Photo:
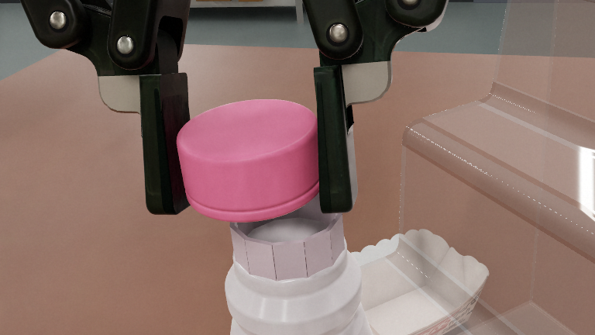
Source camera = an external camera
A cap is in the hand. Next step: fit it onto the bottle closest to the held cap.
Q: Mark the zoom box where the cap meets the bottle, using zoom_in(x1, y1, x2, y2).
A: zoom_in(130, 15, 450, 335)
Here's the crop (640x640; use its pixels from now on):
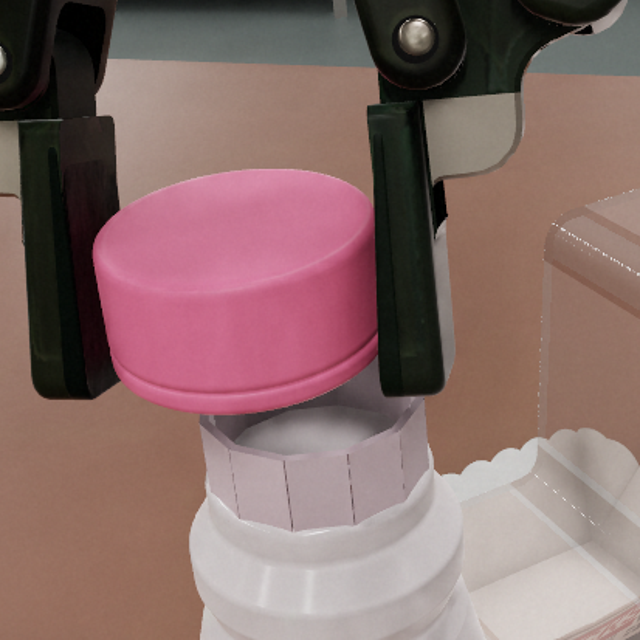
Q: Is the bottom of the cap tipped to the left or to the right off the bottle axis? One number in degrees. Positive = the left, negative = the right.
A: -1
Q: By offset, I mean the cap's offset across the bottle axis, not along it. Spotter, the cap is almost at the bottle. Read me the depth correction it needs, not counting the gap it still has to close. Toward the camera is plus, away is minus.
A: -2 mm
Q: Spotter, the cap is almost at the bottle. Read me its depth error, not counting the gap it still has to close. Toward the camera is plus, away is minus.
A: +2 mm
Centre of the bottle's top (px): (310, 394)
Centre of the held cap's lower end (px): (252, 342)
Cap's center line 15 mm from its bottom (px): (237, 248)
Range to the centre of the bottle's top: 19.6 cm
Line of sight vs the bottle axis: 58°
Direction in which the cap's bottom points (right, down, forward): [0.11, 0.88, 0.47]
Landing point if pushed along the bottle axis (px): (261, 408)
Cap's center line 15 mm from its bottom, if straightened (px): (238, 247)
